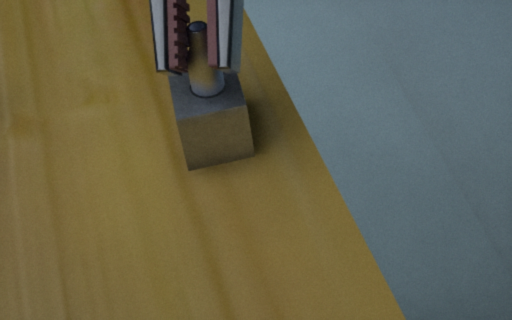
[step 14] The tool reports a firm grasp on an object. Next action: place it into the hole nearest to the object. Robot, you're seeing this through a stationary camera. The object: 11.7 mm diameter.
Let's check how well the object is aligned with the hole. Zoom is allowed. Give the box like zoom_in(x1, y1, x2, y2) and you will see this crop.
zoom_in(140, 0, 280, 140)
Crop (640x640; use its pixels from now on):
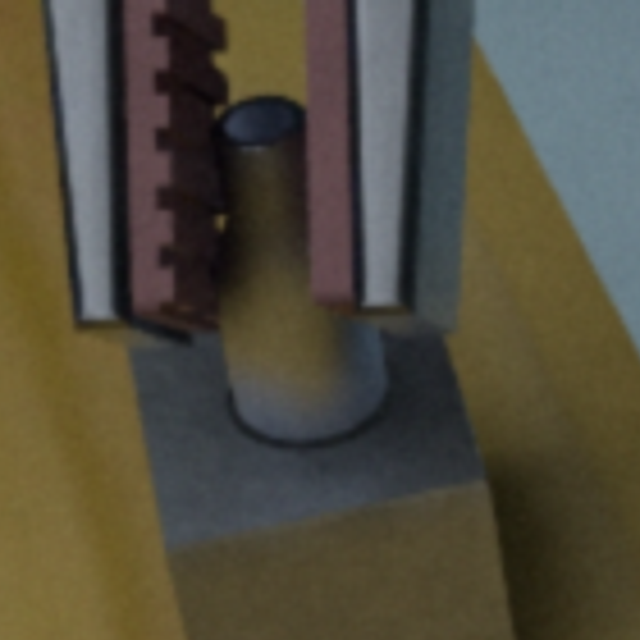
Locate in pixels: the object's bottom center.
(311, 394)
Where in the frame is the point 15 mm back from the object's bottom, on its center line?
(281, 235)
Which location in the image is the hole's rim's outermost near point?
(325, 447)
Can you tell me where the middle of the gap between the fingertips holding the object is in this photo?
(270, 289)
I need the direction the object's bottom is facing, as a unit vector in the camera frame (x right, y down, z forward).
[0.11, 0.73, 0.68]
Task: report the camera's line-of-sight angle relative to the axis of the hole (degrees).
51
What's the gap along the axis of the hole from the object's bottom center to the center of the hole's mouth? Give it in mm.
1.1 mm
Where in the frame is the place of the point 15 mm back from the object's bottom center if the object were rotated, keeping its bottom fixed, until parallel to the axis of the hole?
(280, 238)
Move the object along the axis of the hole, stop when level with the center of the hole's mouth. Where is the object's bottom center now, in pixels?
(314, 405)
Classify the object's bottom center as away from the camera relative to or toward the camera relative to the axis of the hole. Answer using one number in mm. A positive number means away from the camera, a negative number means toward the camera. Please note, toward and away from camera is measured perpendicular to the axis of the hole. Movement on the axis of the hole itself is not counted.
-1.7
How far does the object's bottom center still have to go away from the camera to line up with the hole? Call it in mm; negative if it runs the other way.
1.7
